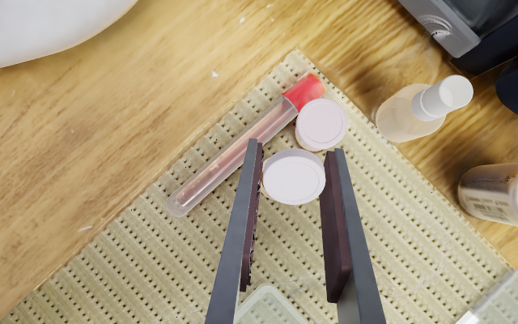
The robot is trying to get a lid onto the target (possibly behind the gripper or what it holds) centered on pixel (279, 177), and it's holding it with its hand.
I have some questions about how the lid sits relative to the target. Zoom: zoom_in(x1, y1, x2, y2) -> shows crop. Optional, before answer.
zoom_in(230, 110, 360, 240)
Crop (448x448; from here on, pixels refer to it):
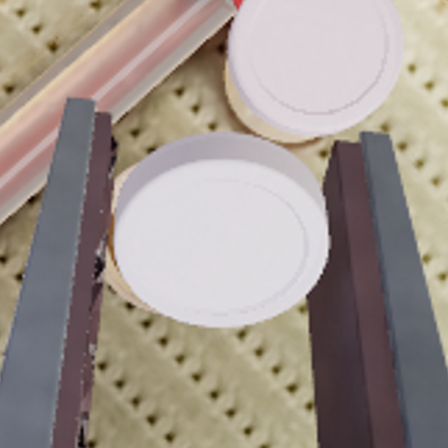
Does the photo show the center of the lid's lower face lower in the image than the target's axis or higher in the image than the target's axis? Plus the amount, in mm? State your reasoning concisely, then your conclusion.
Leading end at [219, 218], target at [170, 234]
Gap along the axis ≈ 27.7 mm
Pushed straight on, it lands at [207, 223]
Its miss has a component of 10.7 px toward the top of the picture
Scale that way ≈ 7.43 px/mm
Offset = 10.7 / 7.43 = 1.4 mm
Answer: higher, 1.4 mm
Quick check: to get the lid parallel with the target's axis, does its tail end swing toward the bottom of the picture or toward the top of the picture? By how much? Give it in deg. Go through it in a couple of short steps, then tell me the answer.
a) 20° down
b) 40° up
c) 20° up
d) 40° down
Leading end at [219, 218]
10 mm back along its center line: [221, 276]
If it were straight, that would be at [225, 215]
The difference has a component of 61.0 px toward the bottom of the picture
At about 9.6 px/mm, that's 61.0 / 9.6 = 6.4 mm
Its tail end leans asin(6.4 / 10) = 40° that way, so its leading end points toward the top of the picture
Answer: b
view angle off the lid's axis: 38°
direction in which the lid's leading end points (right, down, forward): [0.06, -0.59, 0.81]
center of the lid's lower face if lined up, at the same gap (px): [175, 231]
